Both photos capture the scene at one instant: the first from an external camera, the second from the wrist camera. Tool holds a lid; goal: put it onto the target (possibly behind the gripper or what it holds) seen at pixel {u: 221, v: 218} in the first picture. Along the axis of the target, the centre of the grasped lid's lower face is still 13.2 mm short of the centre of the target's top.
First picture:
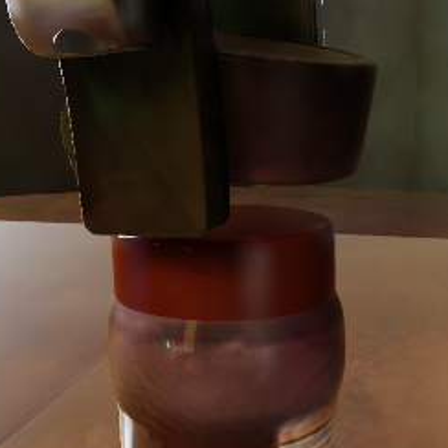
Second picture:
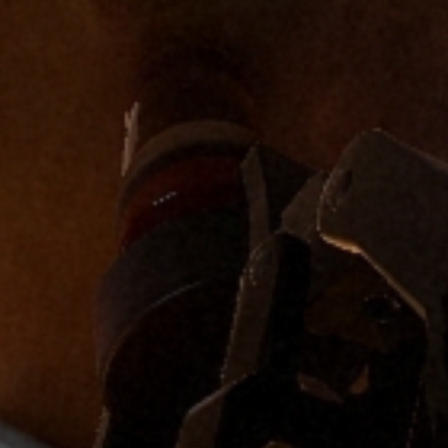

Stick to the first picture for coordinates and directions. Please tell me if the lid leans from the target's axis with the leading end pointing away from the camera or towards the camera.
away
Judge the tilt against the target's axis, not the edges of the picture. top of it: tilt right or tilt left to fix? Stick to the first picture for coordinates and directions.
left
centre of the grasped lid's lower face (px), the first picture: (220, 147)
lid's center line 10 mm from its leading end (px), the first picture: (227, 92)
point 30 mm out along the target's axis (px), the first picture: (218, 52)
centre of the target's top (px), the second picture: (216, 268)
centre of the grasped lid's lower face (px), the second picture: (221, 302)
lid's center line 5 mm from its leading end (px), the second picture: (227, 320)
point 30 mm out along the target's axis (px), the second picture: (229, 356)
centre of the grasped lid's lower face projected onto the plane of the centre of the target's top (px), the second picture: (216, 268)
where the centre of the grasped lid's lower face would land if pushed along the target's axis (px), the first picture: (221, 218)
